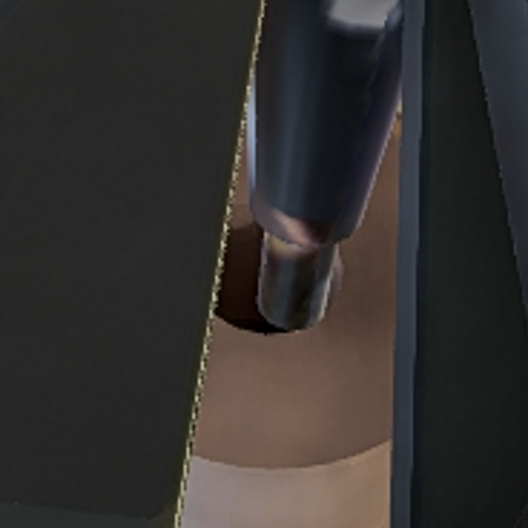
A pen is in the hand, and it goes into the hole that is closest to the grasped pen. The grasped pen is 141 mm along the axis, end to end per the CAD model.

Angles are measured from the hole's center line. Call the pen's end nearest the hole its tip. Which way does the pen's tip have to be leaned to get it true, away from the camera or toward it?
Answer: Away

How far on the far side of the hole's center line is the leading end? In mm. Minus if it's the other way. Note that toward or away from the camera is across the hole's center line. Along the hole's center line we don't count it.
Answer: -6.1

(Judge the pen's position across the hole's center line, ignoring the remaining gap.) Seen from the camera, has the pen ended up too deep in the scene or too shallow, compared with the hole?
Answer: Too shallow

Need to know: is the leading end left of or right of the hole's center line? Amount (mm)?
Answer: Right, 2.7 mm

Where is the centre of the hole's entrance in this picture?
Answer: [265, 266]

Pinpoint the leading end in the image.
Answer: [291, 304]

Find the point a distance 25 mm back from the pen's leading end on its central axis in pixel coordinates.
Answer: [325, 81]

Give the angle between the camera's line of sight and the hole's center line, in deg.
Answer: 31°

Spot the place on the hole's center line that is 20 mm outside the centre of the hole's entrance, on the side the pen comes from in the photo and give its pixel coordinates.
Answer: [285, 132]

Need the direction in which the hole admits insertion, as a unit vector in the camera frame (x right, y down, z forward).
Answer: [-0.06, 0.63, 0.77]

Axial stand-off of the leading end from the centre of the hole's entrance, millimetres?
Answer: 4.9 mm

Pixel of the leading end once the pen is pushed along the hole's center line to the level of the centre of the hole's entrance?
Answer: [285, 334]
